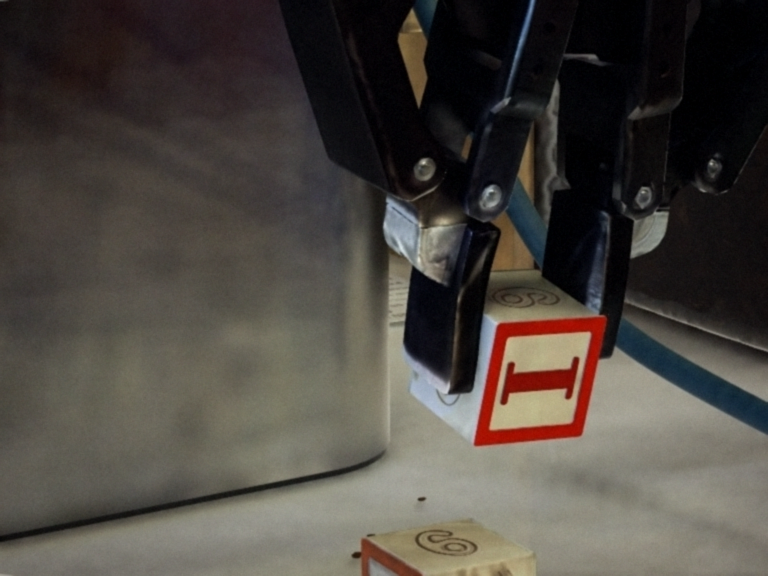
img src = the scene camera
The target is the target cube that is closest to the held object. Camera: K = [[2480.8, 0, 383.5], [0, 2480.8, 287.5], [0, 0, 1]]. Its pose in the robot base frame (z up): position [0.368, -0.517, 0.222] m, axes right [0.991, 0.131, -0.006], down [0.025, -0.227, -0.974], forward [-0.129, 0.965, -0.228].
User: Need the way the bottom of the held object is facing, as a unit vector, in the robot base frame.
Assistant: [-0.17, 0.09, -0.98]

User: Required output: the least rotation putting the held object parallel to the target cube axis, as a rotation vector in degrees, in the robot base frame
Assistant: [-5, -10, 0]

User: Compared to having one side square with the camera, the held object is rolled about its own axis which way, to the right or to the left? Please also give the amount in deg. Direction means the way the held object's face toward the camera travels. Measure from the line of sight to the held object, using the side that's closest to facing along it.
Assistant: 35° right

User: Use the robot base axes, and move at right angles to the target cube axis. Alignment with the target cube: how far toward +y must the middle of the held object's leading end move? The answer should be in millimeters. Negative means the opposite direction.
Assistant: 3.5

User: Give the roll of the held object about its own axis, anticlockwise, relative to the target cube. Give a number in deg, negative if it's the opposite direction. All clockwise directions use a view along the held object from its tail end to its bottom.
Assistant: 1

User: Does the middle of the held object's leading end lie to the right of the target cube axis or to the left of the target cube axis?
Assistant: Right

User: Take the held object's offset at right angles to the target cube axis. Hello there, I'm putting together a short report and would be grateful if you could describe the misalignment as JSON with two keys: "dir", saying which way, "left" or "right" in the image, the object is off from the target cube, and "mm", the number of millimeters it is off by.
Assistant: {"dir": "right", "mm": 10.6}

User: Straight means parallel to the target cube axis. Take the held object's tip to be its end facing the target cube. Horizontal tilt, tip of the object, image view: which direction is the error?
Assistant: Left

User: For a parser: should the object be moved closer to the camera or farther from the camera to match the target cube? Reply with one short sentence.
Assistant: It should be moved farther from the camera.

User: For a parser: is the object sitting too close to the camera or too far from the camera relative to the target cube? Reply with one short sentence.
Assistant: It is too close to the camera.

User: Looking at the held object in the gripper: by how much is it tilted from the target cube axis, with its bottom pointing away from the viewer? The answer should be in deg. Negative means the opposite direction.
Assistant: 6

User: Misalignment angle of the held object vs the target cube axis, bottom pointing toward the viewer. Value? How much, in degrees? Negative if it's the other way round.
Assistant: -6
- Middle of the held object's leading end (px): [493, 414]
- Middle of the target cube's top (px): [447, 544]
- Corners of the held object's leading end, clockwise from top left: [405, 391], [512, 384], [583, 437], [473, 447]
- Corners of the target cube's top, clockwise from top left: [359, 536], [471, 516], [537, 553], [422, 575]
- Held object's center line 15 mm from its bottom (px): [504, 354]
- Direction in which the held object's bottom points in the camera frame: [-0.15, 0.93, 0.33]
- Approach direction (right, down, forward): [0.01, 0.97, 0.23]
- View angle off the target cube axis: 71°
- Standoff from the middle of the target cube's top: 33.0 mm
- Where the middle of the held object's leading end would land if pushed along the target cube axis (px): [493, 551]
